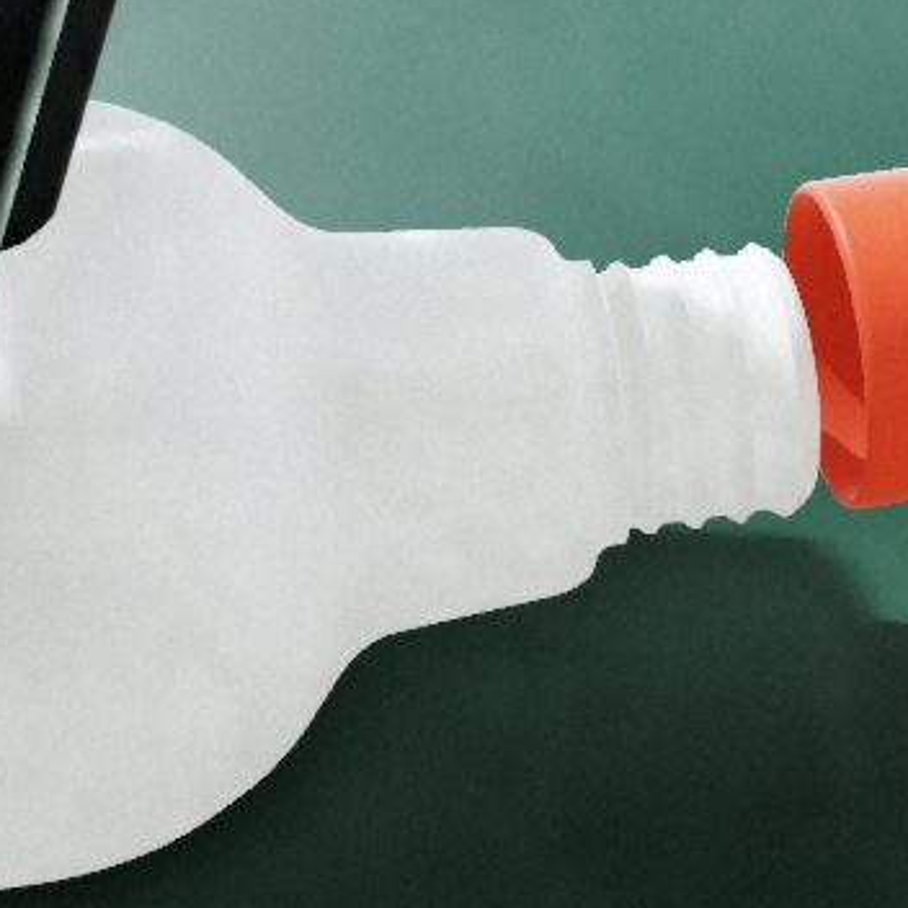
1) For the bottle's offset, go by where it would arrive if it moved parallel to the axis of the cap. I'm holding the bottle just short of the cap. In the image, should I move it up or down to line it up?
up
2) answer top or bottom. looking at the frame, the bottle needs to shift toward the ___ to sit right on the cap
top
